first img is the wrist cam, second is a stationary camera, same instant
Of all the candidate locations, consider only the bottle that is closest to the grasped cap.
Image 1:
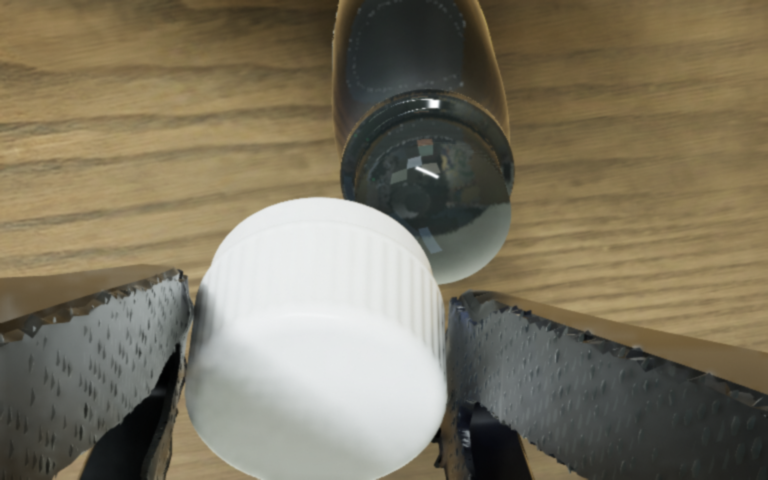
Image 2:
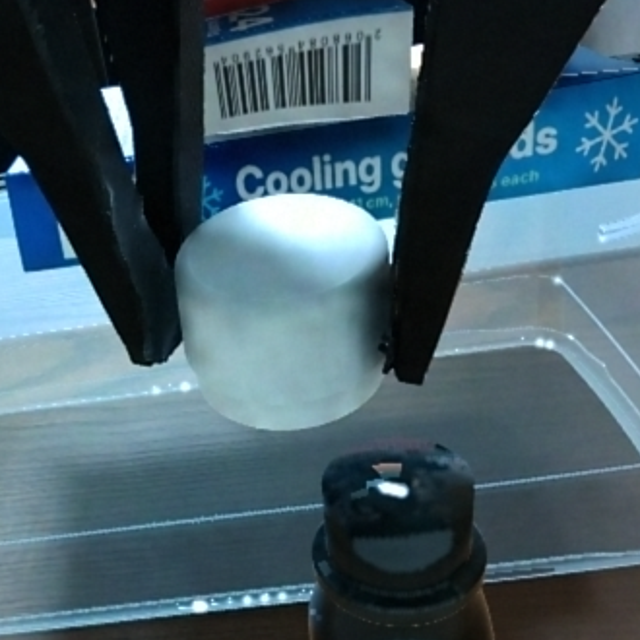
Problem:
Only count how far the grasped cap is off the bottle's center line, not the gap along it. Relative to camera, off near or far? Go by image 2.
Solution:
Far

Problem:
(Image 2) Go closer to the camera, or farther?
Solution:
Closer.

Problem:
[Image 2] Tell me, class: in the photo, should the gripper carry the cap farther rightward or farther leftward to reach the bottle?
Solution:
It should carry it farther rightward.

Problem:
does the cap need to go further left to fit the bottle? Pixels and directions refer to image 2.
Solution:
no

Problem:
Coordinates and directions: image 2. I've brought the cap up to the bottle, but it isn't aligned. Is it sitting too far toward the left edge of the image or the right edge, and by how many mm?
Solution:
The left edge, 15.5 mm

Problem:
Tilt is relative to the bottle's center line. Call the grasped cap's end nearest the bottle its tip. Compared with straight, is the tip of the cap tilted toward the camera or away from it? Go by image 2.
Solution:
The tip is tilted 8° away from the camera.
